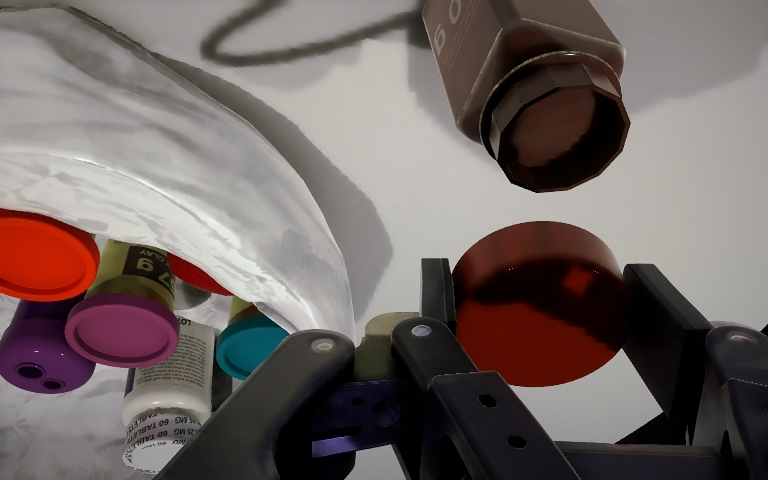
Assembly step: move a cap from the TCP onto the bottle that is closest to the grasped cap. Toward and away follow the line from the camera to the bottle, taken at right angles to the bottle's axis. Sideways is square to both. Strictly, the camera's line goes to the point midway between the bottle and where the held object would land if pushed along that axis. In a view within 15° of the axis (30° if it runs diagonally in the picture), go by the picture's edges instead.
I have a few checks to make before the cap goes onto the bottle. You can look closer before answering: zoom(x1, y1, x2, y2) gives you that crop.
zoom(310, 30, 680, 400)
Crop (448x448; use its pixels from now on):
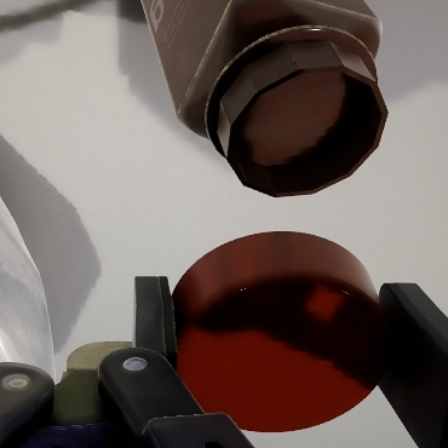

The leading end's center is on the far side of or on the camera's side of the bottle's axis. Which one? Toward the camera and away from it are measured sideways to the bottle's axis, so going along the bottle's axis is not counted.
far side

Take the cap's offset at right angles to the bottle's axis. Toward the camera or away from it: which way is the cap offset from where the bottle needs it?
Away

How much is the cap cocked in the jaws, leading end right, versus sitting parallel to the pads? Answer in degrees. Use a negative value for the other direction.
0.1

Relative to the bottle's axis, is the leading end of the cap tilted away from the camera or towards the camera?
away
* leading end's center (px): [269, 315]
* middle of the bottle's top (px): [306, 136]
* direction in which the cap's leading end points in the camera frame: [0.05, -0.57, 0.82]
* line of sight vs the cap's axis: 40.6°
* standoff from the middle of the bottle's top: 38 mm
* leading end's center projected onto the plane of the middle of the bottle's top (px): [229, 197]
